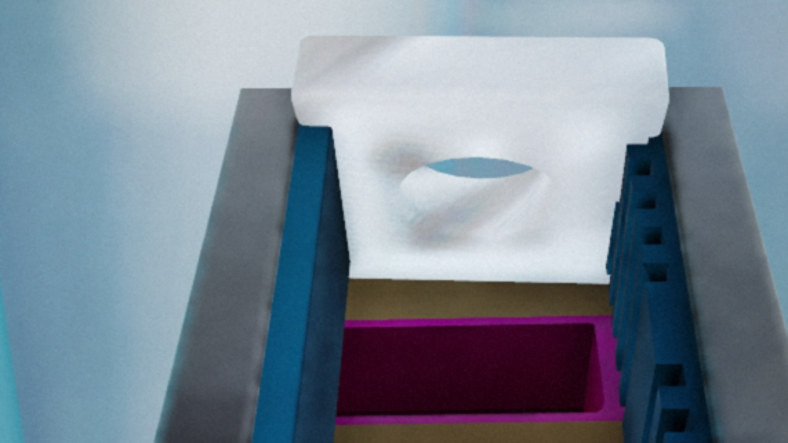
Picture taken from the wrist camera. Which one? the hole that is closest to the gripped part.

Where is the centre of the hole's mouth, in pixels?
x=438, y=368
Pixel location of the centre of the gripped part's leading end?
x=479, y=257
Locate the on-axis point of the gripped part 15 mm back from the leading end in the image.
x=479, y=168
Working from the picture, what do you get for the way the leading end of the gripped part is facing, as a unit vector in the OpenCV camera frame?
[0.04, 0.62, 0.79]
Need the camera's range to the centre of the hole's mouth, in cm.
14.3 cm
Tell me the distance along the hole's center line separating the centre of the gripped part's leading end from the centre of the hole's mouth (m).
0.018
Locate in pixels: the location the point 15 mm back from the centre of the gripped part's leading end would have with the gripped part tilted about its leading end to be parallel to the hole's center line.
x=480, y=155
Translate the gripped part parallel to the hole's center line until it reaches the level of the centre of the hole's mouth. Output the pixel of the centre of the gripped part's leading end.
x=477, y=359
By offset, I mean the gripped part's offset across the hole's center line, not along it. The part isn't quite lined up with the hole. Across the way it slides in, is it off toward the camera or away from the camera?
away
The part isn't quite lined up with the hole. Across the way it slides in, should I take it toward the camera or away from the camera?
toward
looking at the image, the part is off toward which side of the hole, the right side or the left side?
the right side
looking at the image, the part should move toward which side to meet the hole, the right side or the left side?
the left side
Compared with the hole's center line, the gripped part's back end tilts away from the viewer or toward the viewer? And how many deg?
6° toward
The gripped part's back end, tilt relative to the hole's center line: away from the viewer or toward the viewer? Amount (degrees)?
6° toward
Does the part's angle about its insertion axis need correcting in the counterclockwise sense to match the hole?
Yes.
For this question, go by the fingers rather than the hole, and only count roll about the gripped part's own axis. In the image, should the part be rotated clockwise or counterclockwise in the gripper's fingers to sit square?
counterclockwise
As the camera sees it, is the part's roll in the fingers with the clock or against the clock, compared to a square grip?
with the clock
